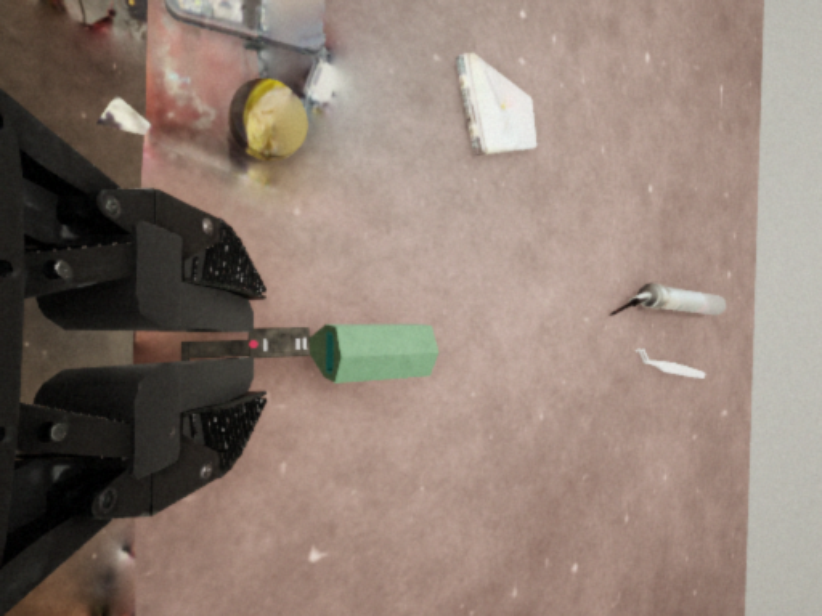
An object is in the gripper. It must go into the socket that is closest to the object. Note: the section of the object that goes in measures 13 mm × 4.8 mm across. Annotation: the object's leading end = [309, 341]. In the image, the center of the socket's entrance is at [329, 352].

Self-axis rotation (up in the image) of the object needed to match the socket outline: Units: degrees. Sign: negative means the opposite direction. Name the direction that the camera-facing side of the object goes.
-9
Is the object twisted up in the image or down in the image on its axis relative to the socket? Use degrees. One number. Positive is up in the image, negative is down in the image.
9
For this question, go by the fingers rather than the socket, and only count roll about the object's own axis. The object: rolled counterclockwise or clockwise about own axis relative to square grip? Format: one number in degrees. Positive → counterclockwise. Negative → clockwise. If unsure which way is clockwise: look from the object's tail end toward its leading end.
2
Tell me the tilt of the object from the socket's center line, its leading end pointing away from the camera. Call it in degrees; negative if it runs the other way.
-8
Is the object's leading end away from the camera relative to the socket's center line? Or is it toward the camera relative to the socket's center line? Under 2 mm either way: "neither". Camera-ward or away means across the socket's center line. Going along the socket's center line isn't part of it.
neither
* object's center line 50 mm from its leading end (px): [186, 345]
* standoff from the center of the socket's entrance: 1.0 cm
